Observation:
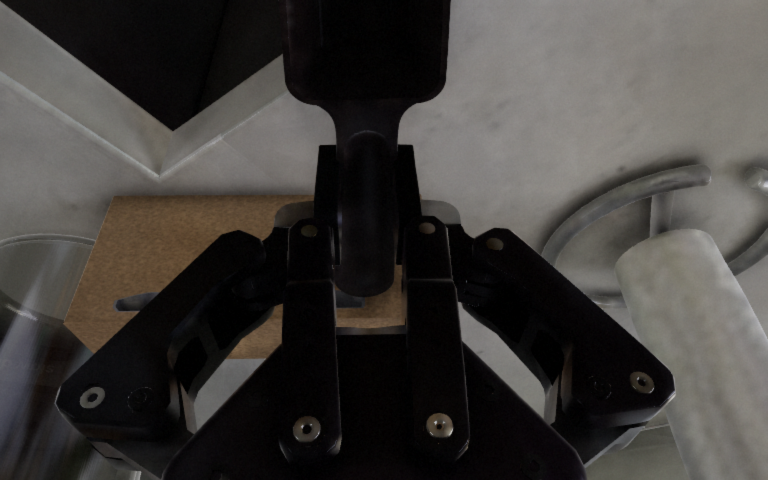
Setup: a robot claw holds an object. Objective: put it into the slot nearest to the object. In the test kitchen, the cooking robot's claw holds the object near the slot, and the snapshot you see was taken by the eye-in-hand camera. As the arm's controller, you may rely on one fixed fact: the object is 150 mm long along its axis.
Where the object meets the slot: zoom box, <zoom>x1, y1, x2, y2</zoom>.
<zoom>240, 120, 480, 360</zoom>
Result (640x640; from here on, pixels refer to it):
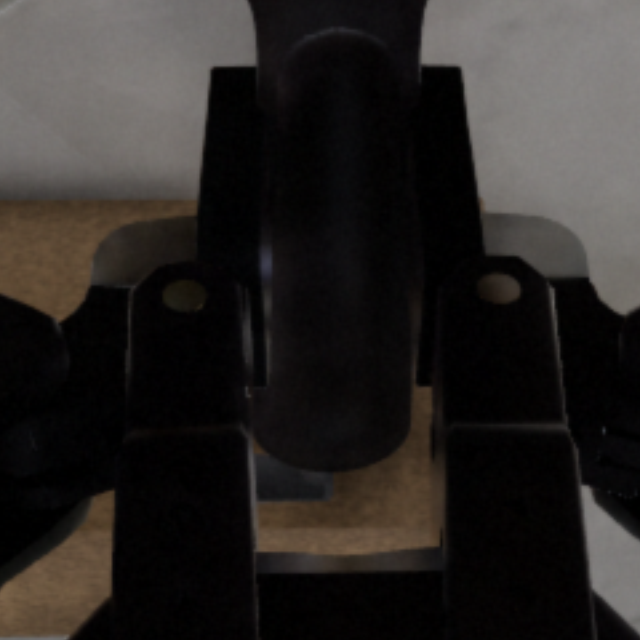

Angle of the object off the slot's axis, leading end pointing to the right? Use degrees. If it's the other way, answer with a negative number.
0

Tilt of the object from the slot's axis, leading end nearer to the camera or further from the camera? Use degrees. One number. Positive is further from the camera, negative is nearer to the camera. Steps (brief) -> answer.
If it were straight, the object would be seen about 31° from end-on
It's seen about 39° from end-on
Its rear end leans 39 - 31 = 8° further from the camera, so its leading end points nearer to the camera
Answer: -8
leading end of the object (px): (331, 467)
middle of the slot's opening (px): (239, 477)
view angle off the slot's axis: 31 degrees
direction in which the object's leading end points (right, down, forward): [-0.02, 0.71, 0.70]
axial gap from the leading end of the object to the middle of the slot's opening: 2.2 mm
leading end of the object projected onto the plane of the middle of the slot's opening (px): (331, 473)
